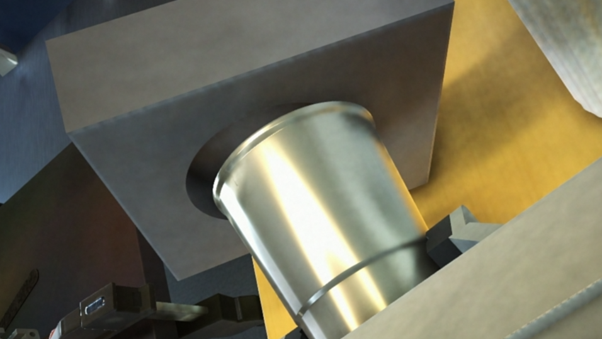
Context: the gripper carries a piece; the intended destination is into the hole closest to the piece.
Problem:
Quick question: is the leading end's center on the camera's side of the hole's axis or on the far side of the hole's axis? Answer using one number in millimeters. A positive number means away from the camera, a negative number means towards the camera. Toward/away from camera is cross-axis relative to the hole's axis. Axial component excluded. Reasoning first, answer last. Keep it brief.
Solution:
Leading end at (296,163), hole at (273,167)
Gap along the axis ≈ 11.1 mm
Pushed straight in, it lands at (285,141)
Its miss has a component of 19.3 px towards the camera
Scale that way ≈ 1.57 px/mm
Offset = 19.3 / 1.57 = 12.3 mm
=> -12.3

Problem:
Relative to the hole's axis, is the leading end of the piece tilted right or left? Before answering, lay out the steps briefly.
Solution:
Leading end at (296,163)
50 mm back along its center line: (363,279)
If it were straight, that would be at (351,279)
The difference has a component of 12.1 px right
At about 3.07 px/mm, that's 12.1 / 3.07 = 3.9 mm
Its rear end leans asin(3.9 / 50) = 4° that way, so its leading end points left
=> left

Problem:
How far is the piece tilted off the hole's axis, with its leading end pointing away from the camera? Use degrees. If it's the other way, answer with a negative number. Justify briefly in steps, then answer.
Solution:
If it were straight, the piece would be seen about 55° from end-on
It's seen about 61° from end-on
Its rear end leans 61 - 55 = 6° away from the camera, so its leading end points towards the camera
=> -6
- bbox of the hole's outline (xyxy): [185, 102, 353, 220]
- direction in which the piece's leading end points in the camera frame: [-0.48, -0.80, 0.37]
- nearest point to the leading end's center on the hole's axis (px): (283,189)
